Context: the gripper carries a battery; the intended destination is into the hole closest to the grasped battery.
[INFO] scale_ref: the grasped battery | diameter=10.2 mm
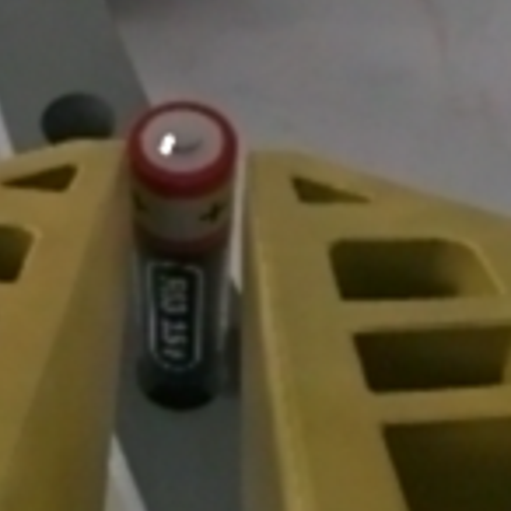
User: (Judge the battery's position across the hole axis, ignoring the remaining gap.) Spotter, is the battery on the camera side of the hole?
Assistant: No
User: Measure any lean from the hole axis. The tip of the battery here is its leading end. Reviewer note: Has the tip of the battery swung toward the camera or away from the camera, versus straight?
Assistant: The tip has swung 4° toward the camera.
